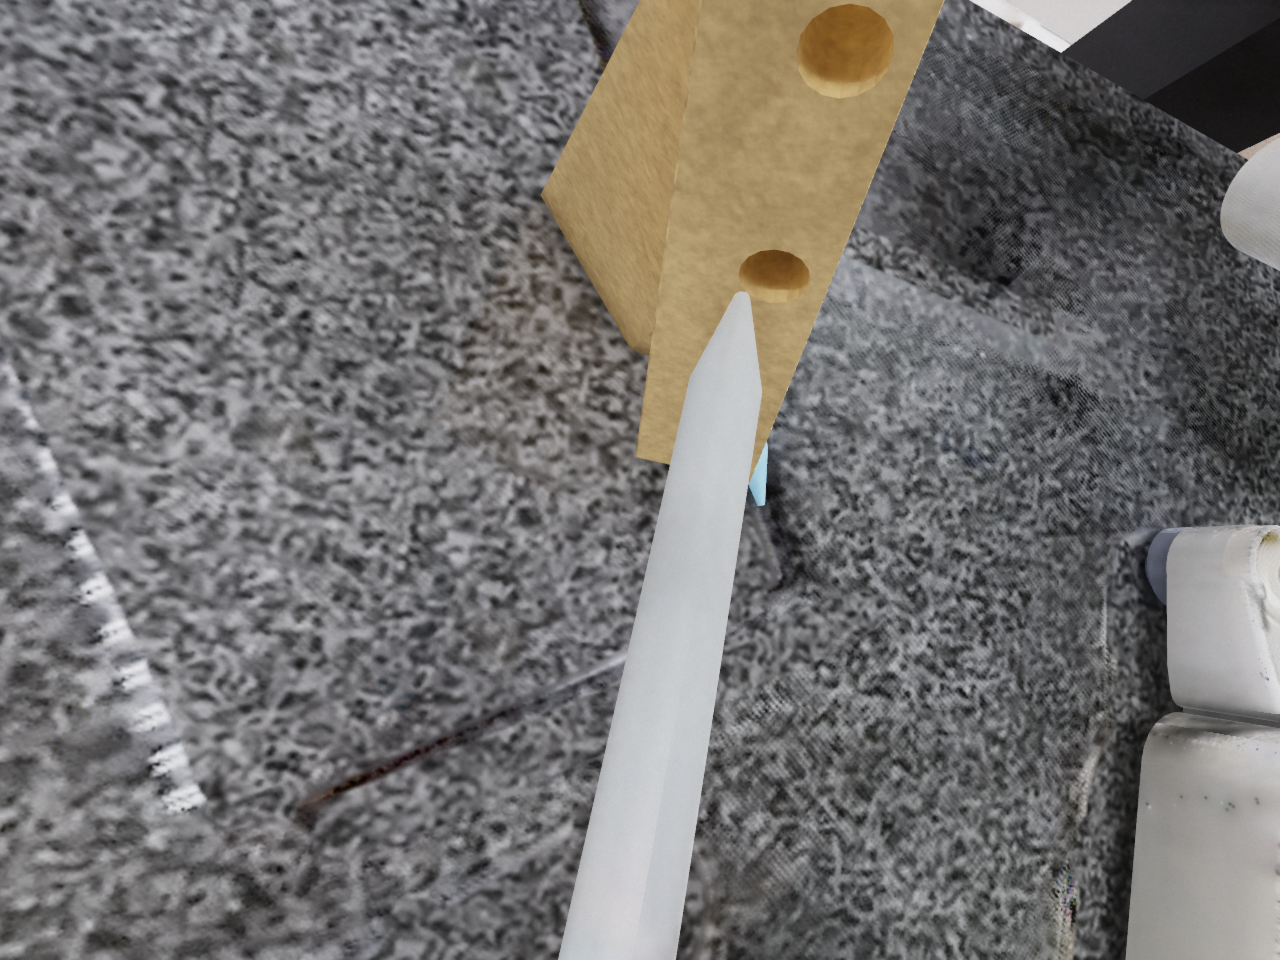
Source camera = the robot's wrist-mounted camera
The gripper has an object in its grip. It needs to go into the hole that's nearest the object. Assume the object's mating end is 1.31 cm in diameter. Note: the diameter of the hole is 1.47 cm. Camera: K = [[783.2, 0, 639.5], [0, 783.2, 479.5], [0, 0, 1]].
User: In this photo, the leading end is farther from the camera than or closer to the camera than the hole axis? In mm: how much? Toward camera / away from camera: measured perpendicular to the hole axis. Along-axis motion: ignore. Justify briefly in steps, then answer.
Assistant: Leading end at (742, 297), hole at (774, 277)
Gap along the axis ≈ 15.9 mm
Pushed straight in, it lands at (753, 240)
Its miss has a component of 33.8 px closer to the camera
Scale that way ≈ 3.74 px/mm
Offset = 33.8 / 3.74 = 9.0 mm
Final answer: Closer, 9.0 mm
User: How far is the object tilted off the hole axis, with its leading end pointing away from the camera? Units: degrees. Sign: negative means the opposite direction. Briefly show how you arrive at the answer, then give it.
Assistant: Leading end at (742, 297)
50 mm back along its center line: (698, 528)
If it were straight, that would be at (697, 525)
The difference has a component of 3.4 px farther from the camera
At about 2.94 px/mm, that's 3.4 / 2.94 = 1.2 mm
Its tail end leans asin(1.2 / 50) = 1° that way, so its leading end points closer to the camera
Final answer: -1
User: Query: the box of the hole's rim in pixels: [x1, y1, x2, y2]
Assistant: [739, 250, 809, 302]
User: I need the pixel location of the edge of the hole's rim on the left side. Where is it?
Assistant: (738, 271)
